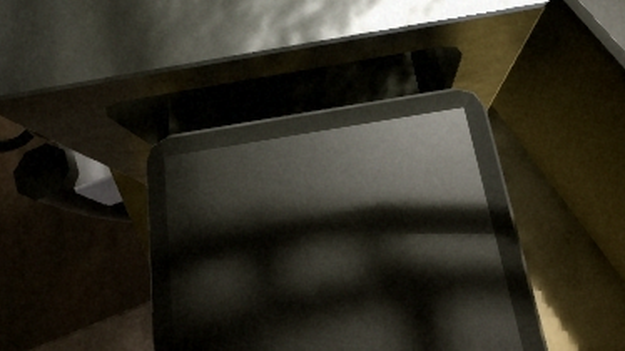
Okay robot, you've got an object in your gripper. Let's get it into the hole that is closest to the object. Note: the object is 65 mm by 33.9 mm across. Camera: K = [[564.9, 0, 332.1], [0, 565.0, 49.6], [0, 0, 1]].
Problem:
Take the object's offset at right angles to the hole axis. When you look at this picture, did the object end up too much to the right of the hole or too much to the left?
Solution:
right
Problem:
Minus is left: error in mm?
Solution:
4.5 mm
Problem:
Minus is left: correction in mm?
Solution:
-4.5 mm
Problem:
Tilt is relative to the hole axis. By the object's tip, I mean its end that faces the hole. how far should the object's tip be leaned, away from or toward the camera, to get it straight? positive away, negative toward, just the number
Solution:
+4°
